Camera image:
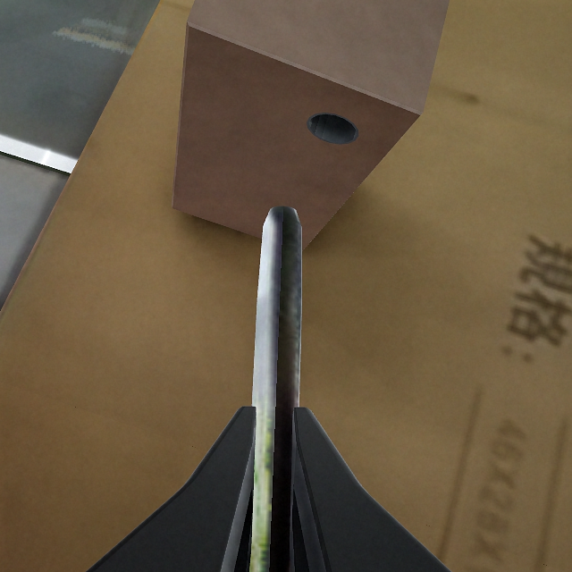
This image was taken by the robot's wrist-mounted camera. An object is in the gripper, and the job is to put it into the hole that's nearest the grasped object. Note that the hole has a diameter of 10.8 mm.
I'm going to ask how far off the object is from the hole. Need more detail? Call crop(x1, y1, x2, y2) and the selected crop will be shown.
crop(150, 70, 500, 420)
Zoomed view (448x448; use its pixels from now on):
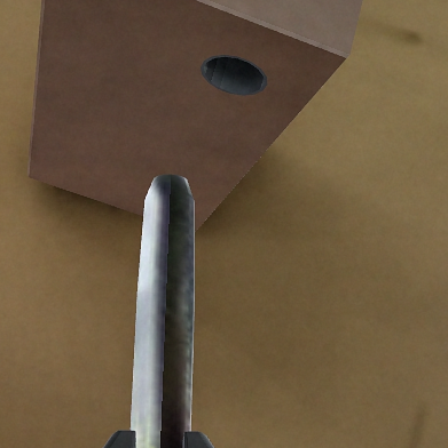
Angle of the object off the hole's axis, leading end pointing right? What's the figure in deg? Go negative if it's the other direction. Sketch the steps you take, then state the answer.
Leading end at (170,178)
30 mm back along its center line: (163,352)
If it were straight, that would be at (120,346)
The difference has a component of 43.4 px right
At about 6.31 px/mm, that's 43.4 / 6.31 = 6.9 mm
Its rear end leans asin(6.9 / 30) = 13° that way, so its leading end points left
So: -13
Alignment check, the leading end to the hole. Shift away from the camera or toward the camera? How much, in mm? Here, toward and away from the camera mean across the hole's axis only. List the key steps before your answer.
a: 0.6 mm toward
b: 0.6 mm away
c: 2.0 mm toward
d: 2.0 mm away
Leading end at (170,178), hole at (233,75)
Gap along the axis ≈ 21.2 mm
Pushed straight in, it lands at (202,72)
Its miss has a component of 6.0 px away from the camera
Scale that way ≈ 3.05 px/mm
Offset = 6.0 / 3.05 = 2.0 mm
So: c
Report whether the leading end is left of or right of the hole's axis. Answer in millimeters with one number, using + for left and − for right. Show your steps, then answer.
Leading end at (170,178), hole at (233,75)
Gap along the axis ≈ 21.2 mm
Pushed straight in, it lands at (202,72)
Its miss has a component of 31.3 px left
Scale that way ≈ 5.68 px/mm
Offset = 31.3 / 5.68 = 5.5 mm
So: 5.5
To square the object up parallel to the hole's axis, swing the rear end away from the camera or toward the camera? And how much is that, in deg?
Away, 1 deg
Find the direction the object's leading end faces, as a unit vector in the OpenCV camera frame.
[0.03, -0.96, 0.29]
